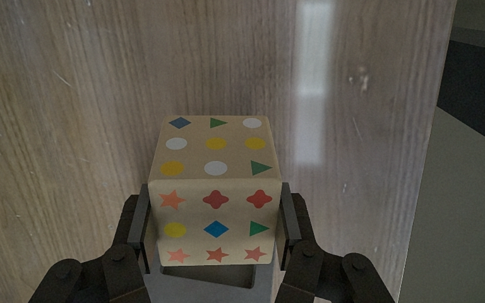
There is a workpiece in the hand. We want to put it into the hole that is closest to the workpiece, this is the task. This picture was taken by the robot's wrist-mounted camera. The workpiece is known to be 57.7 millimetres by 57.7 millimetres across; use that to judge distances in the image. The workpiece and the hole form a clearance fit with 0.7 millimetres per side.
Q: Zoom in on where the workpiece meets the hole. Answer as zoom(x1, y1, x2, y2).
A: zoom(130, 83, 350, 303)
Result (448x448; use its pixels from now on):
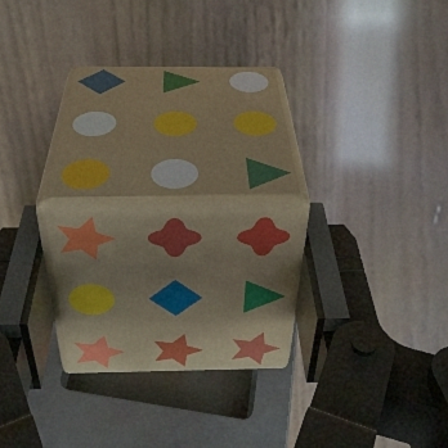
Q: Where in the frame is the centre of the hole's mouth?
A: [172, 309]
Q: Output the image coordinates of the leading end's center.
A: [177, 288]
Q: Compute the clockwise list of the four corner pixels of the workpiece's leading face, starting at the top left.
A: [87, 222], [266, 220], [287, 370], [63, 376]
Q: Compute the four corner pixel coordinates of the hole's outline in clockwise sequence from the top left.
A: [103, 212], [273, 241], [252, 420], [57, 388]
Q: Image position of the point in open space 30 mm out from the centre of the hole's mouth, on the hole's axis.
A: [176, 277]
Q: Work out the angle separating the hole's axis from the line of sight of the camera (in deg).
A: 17
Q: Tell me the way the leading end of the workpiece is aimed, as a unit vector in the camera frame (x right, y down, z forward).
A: [-0.04, 0.81, 0.59]
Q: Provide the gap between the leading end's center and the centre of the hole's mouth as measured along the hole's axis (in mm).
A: 28.7
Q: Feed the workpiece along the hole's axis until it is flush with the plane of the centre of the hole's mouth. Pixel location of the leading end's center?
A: [173, 318]
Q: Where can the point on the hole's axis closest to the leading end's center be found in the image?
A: [176, 279]
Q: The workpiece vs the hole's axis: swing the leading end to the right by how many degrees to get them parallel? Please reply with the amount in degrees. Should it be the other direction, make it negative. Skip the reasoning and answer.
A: -5
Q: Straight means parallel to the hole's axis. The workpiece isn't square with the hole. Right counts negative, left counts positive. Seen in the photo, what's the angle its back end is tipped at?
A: 5°
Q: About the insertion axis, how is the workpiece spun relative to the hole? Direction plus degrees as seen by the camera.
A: CCW 10°
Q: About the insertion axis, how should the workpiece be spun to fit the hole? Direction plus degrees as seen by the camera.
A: CW 10°
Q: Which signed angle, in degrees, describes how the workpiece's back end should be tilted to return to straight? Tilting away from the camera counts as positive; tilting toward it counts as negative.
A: -23°
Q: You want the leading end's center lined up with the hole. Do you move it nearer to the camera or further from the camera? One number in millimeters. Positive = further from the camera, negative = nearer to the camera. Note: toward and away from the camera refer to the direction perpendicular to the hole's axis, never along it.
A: 2.9
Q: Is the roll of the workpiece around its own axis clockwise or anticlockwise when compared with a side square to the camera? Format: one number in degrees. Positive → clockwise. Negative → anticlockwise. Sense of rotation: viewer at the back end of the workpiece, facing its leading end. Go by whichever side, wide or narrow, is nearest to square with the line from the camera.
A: 1
